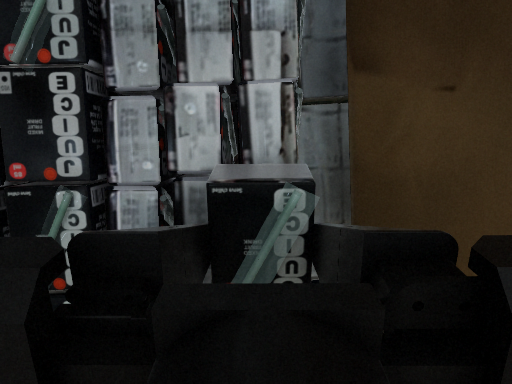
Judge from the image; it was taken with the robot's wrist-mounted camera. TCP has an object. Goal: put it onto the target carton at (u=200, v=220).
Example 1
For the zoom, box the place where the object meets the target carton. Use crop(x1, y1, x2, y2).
crop(120, 94, 410, 384)
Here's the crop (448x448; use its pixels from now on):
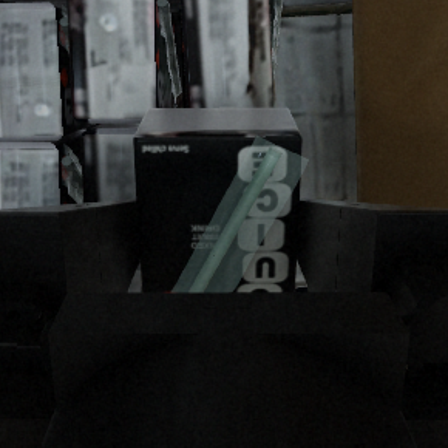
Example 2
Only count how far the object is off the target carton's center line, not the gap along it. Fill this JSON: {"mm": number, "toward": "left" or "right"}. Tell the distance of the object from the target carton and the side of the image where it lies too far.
{"mm": 35, "toward": "right"}
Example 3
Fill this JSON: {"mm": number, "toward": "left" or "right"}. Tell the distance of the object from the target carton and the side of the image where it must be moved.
{"mm": 35, "toward": "left"}
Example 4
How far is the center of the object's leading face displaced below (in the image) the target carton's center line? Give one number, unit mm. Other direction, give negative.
-4
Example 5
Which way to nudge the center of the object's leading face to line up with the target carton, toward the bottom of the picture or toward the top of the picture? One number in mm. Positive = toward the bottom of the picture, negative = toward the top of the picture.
4
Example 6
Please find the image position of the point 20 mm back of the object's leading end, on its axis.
(218, 215)
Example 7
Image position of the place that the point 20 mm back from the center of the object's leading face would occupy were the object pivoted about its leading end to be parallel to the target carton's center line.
(218, 204)
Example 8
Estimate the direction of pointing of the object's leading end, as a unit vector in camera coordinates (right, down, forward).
[0.02, -0.33, 0.94]
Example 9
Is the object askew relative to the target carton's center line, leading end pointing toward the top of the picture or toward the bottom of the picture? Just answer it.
up
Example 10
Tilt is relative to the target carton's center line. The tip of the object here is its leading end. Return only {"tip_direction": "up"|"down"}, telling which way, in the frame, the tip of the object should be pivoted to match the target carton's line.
{"tip_direction": "down"}
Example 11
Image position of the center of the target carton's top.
(124, 195)
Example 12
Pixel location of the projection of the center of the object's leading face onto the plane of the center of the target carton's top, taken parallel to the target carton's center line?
(218, 184)
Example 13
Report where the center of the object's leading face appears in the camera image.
(218, 190)
